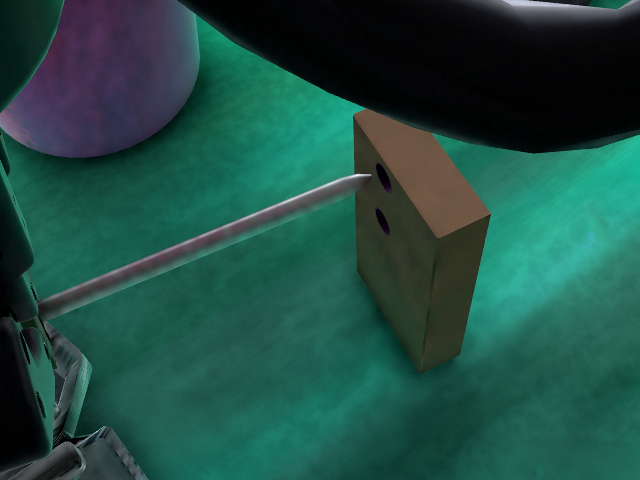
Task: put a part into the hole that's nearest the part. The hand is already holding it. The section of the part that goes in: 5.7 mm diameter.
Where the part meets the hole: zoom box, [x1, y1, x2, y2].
[280, 130, 420, 270]
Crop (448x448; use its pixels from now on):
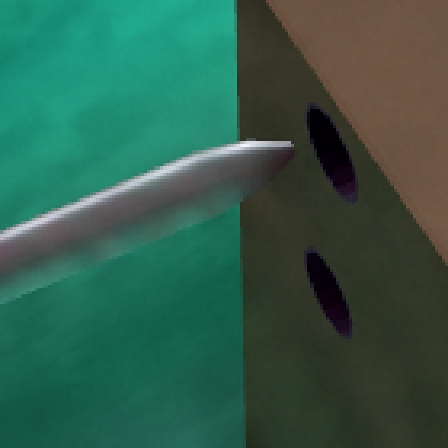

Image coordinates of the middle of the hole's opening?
(331, 153)

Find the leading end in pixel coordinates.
(293, 148)

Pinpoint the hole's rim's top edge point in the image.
(311, 107)

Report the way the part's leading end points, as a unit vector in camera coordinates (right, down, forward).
[0.92, -0.38, 0.07]

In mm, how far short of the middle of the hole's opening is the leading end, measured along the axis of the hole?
2.7 mm

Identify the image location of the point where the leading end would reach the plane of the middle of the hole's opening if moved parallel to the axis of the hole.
(320, 136)

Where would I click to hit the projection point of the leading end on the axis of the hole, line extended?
(304, 165)

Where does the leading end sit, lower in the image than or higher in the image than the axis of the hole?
Higher

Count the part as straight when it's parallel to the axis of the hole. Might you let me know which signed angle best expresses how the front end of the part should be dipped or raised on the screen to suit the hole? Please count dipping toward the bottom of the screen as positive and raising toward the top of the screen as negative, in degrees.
-2°

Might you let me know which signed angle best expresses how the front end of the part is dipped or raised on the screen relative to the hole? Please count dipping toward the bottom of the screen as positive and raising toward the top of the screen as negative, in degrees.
+2°

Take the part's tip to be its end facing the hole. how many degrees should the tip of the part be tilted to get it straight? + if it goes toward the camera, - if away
-7°
